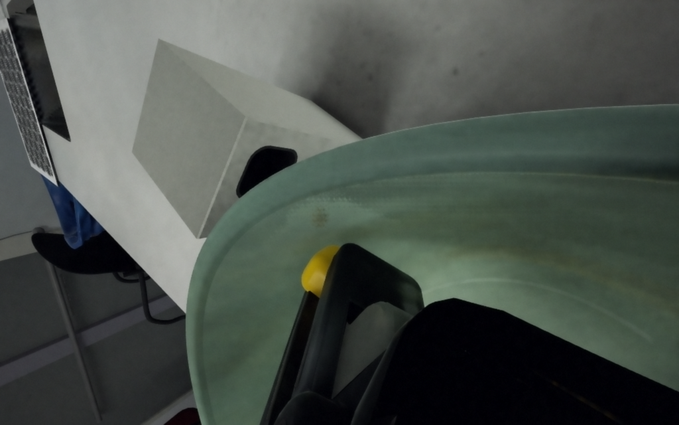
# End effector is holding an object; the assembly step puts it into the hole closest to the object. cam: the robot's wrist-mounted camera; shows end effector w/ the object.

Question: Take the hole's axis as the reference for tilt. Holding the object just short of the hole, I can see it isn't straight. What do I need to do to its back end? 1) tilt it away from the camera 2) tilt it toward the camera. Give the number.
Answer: 2

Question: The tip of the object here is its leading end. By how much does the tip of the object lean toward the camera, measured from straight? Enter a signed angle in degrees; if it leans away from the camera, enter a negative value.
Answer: 8°

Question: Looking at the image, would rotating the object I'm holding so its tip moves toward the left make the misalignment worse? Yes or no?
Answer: Yes

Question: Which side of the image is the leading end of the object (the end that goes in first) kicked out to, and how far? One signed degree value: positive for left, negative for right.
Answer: 6°

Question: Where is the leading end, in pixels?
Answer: (313, 259)

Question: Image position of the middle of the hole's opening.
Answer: (268, 174)

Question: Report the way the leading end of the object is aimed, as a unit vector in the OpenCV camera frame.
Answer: [-0.77, -0.60, 0.22]

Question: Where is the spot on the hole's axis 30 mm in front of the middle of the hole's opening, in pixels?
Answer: (336, 240)

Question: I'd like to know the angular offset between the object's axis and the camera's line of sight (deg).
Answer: 79°

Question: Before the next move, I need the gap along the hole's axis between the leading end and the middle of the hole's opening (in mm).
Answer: 30 mm

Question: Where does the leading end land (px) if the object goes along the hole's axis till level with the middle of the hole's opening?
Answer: (247, 189)
